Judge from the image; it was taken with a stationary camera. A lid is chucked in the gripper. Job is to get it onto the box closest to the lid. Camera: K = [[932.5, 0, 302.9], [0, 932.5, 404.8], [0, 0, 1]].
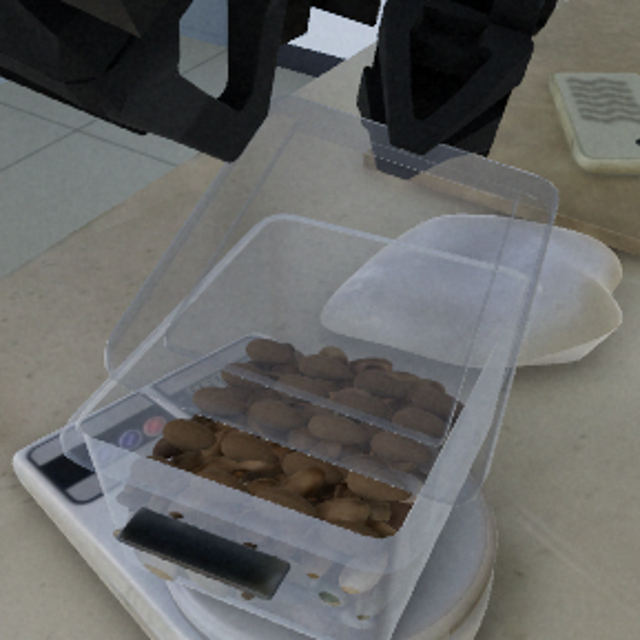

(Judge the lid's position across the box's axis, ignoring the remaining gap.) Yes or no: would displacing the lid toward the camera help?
Yes
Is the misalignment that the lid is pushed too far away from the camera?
Yes
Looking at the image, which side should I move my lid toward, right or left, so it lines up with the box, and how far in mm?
Left, 12 mm
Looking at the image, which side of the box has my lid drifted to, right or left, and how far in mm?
Right, 12 mm
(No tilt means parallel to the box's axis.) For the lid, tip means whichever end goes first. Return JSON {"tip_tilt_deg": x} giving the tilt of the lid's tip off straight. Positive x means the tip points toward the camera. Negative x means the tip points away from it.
{"tip_tilt_deg": -9}
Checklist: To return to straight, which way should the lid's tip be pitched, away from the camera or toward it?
The tip should be pitched 9° toward the camera.
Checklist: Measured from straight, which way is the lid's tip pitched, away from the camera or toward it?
The tip is pitched 9° away from the camera.
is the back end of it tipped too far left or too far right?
right
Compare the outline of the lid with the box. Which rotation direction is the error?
Counterclockwise
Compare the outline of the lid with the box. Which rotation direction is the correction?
Clockwise
